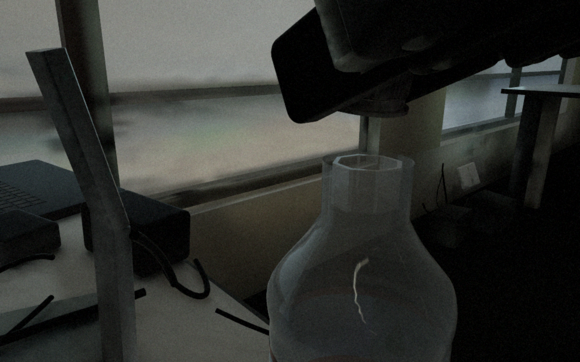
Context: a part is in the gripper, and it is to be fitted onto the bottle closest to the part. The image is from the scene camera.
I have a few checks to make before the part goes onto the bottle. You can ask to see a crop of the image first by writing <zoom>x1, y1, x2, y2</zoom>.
<zoom>280, 40, 500, 260</zoom>
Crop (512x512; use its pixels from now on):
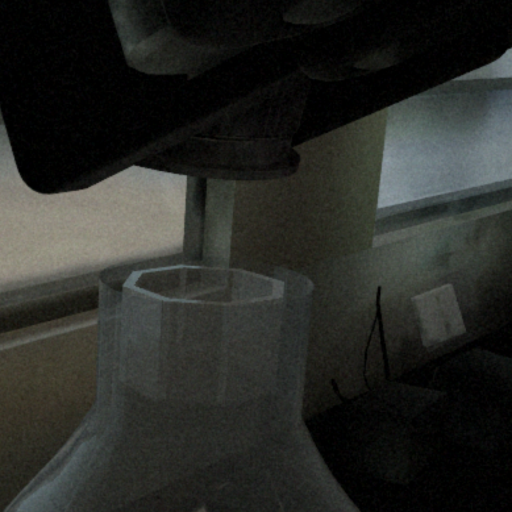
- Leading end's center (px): [175, 148]
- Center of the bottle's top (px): [204, 283]
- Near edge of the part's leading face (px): [169, 177]
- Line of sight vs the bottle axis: 76°
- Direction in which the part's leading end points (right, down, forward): [-0.13, 0.90, 0.41]
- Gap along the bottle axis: 18 mm
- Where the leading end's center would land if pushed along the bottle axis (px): [167, 304]

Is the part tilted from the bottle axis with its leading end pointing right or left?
Left

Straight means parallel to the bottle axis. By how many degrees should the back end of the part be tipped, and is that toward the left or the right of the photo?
8°, toward the left.

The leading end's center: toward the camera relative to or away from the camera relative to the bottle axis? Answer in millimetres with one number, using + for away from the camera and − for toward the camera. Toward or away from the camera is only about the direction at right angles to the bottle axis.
-11

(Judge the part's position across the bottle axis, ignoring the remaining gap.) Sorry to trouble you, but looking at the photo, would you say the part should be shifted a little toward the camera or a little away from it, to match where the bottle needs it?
away

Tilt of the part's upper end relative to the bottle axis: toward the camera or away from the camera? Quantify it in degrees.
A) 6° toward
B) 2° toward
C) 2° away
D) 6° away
A

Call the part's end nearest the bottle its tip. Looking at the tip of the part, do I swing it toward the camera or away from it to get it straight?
Toward
